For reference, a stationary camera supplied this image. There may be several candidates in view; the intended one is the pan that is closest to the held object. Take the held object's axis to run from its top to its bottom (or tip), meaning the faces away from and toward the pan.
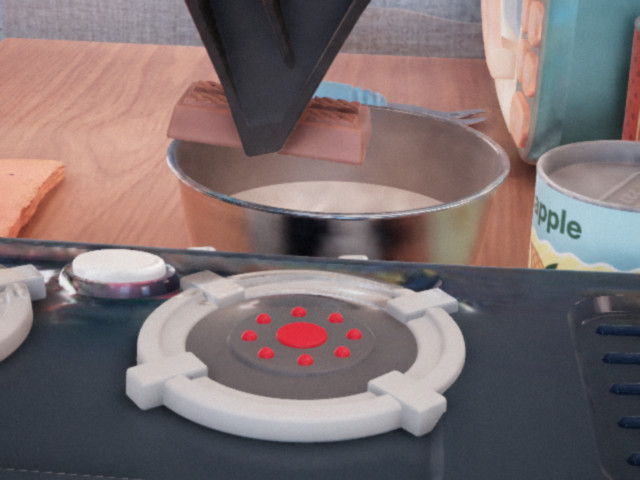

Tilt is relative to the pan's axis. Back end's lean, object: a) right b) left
a

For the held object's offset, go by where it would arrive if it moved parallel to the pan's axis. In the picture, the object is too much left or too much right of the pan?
Too much left
